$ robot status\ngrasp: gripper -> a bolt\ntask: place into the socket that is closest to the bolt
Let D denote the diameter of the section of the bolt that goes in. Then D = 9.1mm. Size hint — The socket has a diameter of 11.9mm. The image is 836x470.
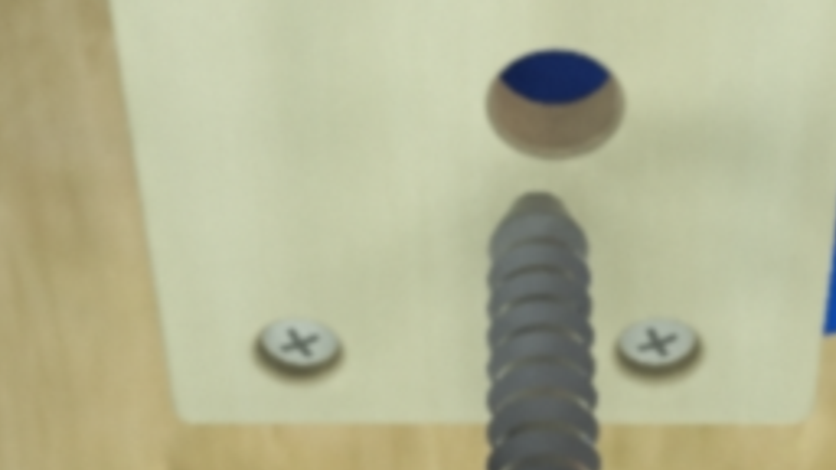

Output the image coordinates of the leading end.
(537, 213)

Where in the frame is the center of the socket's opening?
(555, 106)

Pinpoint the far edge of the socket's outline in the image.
(555, 157)

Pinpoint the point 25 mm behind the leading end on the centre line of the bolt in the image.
(542, 429)

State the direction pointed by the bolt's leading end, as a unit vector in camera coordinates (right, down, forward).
[-0.02, -0.64, 0.77]

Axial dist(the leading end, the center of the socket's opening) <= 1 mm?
no

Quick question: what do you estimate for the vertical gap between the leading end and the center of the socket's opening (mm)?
10.2 mm

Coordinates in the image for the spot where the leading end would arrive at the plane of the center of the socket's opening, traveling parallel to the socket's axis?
(537, 144)

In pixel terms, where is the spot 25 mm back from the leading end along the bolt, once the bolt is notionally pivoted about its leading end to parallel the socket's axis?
(537, 415)

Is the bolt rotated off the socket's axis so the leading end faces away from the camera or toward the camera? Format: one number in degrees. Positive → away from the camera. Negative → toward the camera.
-4

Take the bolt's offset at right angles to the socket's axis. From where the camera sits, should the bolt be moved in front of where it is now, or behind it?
in front
